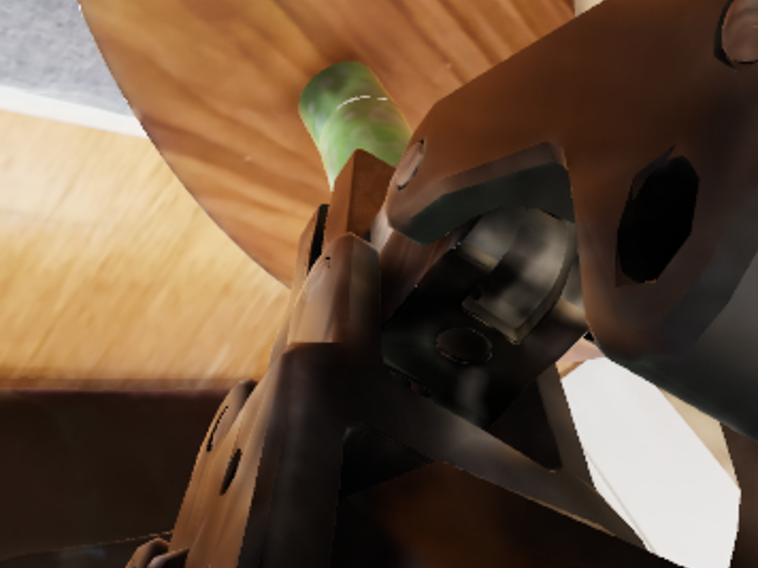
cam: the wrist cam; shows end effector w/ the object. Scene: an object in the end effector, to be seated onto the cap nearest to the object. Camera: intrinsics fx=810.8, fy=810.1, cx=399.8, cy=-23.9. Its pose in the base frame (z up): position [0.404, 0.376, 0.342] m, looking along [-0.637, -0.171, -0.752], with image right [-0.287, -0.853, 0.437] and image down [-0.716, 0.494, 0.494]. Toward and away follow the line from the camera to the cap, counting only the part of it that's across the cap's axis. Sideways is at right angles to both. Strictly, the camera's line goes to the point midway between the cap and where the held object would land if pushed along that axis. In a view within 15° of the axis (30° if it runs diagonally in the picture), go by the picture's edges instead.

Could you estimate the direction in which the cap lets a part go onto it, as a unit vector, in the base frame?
[0.00, 0.00, -1.00]
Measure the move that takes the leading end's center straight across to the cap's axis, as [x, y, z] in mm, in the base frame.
[-0.8, 0.1, 0.0]
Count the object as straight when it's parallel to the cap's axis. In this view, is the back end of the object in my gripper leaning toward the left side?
Yes
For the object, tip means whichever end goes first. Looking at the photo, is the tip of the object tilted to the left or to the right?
To the right.
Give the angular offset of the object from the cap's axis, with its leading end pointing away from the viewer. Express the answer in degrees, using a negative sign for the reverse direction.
17.6
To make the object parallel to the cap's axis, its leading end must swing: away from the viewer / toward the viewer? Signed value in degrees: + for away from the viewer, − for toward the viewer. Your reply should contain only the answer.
-17.6
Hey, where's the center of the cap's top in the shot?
[353, 119]
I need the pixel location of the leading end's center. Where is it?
[360, 127]
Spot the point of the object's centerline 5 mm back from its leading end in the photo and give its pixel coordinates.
[365, 140]
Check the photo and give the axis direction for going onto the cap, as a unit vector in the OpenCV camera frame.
[-0.44, -0.49, 0.75]
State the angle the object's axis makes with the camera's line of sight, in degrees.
30.8
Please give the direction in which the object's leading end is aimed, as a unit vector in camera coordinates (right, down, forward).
[-0.24, -0.31, 0.92]
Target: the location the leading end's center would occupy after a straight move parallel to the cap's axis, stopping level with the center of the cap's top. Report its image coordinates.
[353, 116]
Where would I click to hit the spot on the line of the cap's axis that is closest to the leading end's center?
[360, 130]
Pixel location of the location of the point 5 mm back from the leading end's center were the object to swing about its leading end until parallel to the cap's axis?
[370, 143]
